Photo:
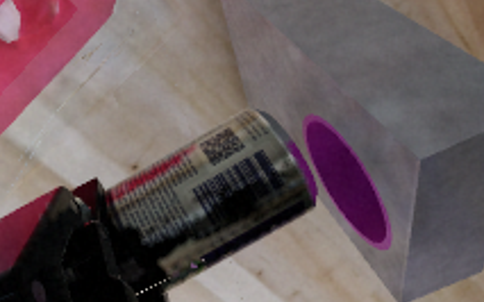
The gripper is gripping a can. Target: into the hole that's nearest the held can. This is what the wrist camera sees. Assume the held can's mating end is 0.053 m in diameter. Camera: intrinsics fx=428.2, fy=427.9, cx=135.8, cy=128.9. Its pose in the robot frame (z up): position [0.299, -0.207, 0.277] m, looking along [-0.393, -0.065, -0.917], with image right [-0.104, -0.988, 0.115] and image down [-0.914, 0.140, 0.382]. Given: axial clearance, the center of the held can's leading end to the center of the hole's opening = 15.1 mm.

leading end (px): x=287, y=153
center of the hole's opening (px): x=341, y=180
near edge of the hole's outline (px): x=365, y=174
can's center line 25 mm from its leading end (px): x=238, y=180
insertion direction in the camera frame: [0.90, -0.42, -0.06]
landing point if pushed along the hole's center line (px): x=318, y=138
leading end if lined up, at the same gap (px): x=309, y=194

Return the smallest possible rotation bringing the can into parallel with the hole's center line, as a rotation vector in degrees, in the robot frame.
[-2, -1, -4]

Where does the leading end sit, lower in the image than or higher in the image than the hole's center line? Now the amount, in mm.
20.3 mm higher

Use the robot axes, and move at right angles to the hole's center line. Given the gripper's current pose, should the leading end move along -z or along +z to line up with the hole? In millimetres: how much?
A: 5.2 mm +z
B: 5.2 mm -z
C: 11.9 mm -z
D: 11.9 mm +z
D

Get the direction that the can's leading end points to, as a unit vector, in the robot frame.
[0.39, -0.92, -0.04]

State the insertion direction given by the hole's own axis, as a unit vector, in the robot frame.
[0.32, -0.95, 0.00]

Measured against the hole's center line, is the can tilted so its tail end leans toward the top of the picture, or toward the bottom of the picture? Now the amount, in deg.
5° down

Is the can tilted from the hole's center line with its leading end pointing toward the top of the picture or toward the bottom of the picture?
up
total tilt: 5°
